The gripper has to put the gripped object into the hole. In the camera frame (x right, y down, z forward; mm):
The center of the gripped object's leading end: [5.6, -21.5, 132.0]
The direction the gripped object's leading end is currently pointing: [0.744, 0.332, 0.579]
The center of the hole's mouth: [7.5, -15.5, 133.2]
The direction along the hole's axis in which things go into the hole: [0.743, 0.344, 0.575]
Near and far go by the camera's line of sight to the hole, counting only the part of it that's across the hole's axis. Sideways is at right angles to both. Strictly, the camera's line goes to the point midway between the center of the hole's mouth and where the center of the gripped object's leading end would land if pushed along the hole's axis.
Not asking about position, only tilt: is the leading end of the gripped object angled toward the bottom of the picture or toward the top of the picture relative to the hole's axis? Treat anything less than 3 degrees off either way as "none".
none
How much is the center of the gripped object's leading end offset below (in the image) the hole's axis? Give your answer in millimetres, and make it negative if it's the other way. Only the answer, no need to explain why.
-4.3
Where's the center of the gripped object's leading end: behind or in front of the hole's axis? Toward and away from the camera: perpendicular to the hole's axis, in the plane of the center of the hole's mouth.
behind
